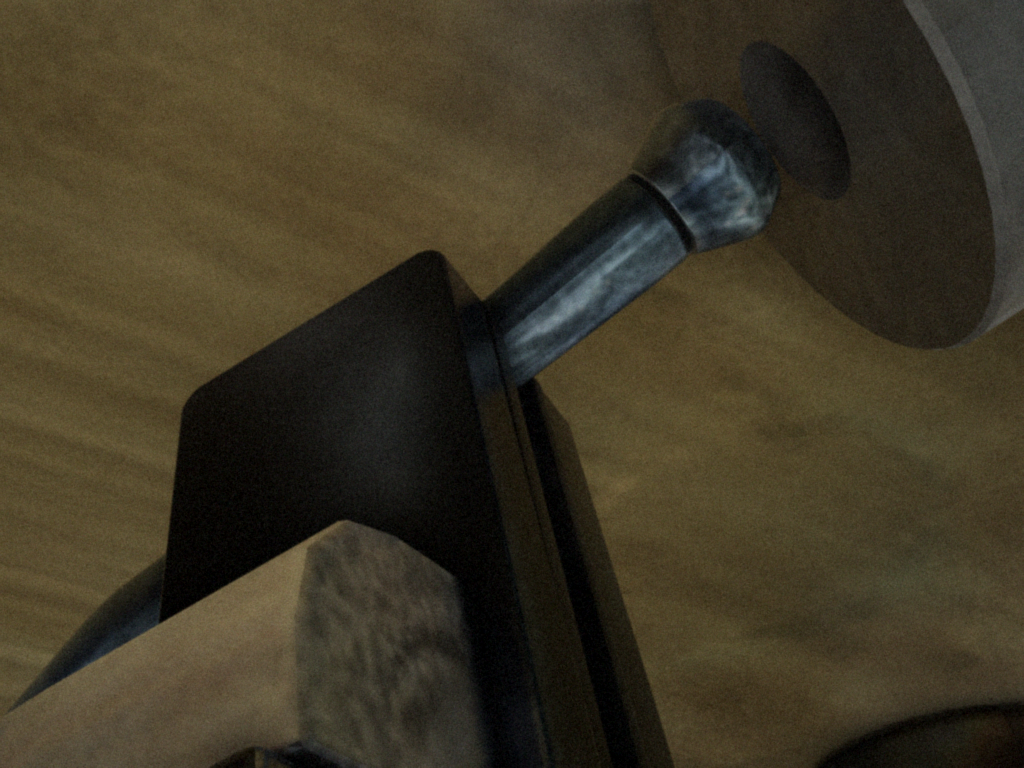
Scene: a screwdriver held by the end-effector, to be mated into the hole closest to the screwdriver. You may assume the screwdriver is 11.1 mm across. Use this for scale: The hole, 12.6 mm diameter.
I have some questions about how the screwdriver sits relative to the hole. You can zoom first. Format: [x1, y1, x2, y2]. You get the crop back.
[330, 0, 940, 610]
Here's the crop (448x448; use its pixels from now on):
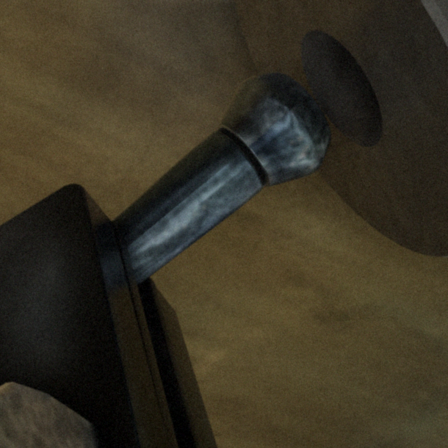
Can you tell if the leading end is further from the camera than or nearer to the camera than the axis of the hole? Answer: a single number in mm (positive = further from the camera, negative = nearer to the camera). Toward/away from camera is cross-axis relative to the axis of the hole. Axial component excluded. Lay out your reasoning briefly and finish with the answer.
Leading end at (302, 107), hole at (339, 90)
Gap along the axis ≈ 4.1 mm
Pushed straight in, it lands at (338, 84)
Its miss has a component of 2.1 px nearer to the camera
Scale that way ≈ 4.37 px/mm
Offset = 2.1 / 4.37 = 0.5 mm
Answer: -0.5
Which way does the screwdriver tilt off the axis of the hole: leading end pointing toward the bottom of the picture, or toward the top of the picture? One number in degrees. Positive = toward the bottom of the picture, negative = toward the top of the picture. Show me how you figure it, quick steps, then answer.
Leading end at (302, 107)
10 mm back along its center line: (222, 173)
If it were straight, that would be at (215, 163)
The difference has a component of 12.5 px toward the bottom of the picture
At about 10.48 px/mm, that's 12.5 / 10.48 = 1.2 mm
Its rear end leans asin(1.2 / 10) = 7° that way, so its leading end points toward the top of the picture
Answer: -7
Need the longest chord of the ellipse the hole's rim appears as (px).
131 px
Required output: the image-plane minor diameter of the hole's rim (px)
55 px
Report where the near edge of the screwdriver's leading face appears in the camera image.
(319, 96)
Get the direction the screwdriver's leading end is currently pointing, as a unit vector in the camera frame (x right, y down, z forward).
[0.77, -0.63, 0.01]
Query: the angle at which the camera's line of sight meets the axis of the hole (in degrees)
67°
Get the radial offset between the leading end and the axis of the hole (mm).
0.7 mm
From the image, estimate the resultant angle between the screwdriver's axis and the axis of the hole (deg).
7°
